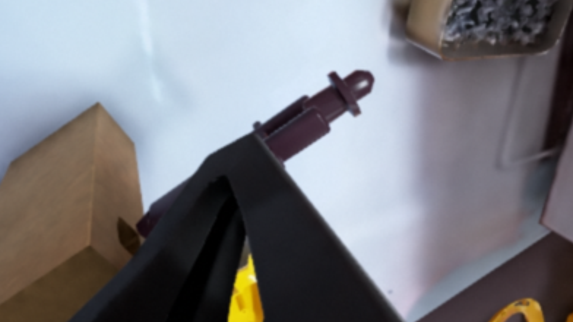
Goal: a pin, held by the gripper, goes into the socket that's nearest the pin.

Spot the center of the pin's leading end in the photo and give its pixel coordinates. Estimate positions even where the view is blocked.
(143,231)
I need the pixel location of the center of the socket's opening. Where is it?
(129,238)
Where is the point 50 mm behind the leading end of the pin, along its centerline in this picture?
(308,118)
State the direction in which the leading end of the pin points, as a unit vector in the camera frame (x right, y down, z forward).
[-0.80, 0.54, 0.25]
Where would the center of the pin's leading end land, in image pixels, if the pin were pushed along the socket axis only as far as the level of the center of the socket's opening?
(128,241)
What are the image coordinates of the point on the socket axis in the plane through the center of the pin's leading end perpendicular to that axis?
(144,228)
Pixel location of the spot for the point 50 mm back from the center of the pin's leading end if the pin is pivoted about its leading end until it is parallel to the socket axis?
(306,122)
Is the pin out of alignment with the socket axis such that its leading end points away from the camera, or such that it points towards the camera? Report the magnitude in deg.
away, 11°
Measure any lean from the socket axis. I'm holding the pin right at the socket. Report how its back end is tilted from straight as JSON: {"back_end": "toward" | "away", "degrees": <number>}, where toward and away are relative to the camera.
{"back_end": "toward", "degrees": 11}
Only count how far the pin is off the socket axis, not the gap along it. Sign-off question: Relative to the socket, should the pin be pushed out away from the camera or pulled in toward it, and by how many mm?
Out away from the camera, 1.9 mm
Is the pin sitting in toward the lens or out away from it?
in
